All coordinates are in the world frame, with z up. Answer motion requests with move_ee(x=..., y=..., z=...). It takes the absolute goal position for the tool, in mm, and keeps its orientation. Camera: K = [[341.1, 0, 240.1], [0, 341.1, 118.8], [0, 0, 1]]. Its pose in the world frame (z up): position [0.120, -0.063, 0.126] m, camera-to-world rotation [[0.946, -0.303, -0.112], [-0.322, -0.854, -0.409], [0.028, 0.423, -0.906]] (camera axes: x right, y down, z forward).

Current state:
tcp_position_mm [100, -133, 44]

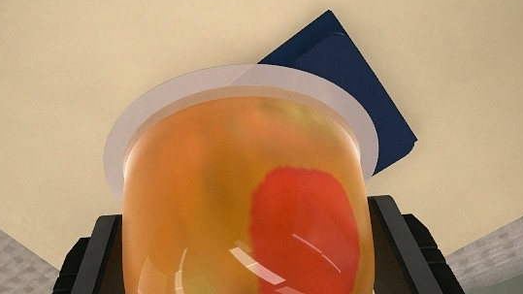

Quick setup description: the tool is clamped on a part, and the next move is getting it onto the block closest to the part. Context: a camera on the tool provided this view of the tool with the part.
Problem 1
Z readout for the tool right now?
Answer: 44
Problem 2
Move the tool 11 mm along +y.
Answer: move_ee(x=100, y=-122, z=44)
